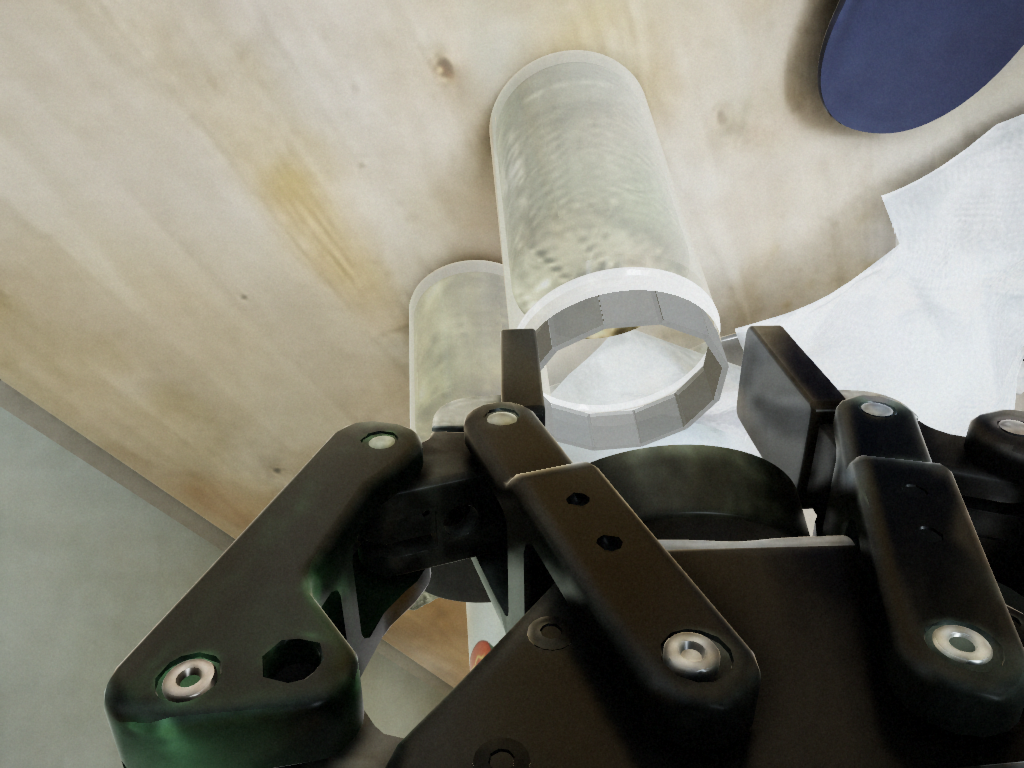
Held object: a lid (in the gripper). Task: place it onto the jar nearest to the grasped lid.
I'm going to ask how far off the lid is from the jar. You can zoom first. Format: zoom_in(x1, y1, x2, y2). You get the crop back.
zoom_in(440, 180, 880, 620)
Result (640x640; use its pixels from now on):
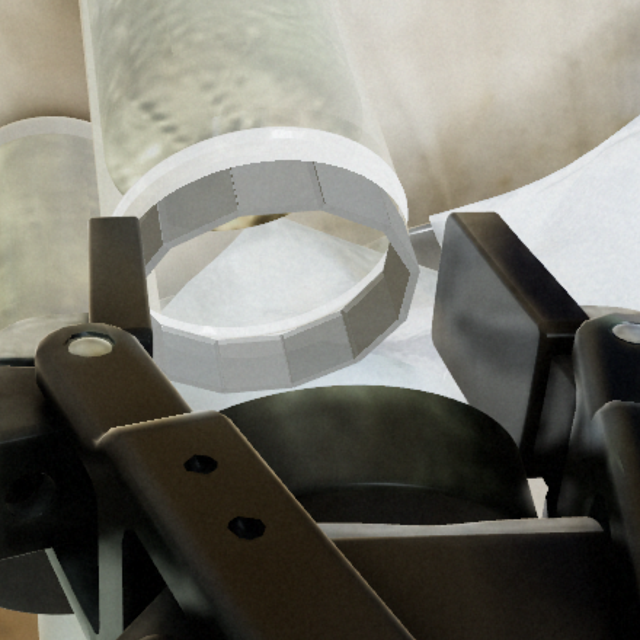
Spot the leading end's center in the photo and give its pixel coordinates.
(319, 497)
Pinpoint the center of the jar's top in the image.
(268, 308)
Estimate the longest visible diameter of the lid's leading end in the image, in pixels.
400
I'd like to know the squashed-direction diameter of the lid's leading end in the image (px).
196
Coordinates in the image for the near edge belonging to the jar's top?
(244, 210)
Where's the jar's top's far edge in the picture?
(287, 389)
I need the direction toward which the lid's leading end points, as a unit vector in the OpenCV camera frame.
[-0.03, -0.77, 0.64]
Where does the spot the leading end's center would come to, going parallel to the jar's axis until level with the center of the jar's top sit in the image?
(272, 300)
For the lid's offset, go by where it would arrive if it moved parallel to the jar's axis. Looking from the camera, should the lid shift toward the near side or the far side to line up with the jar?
Far side
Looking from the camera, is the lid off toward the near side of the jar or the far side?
Near side
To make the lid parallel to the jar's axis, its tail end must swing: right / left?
right
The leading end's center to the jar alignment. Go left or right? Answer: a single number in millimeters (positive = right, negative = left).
-0.9
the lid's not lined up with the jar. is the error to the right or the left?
to the right
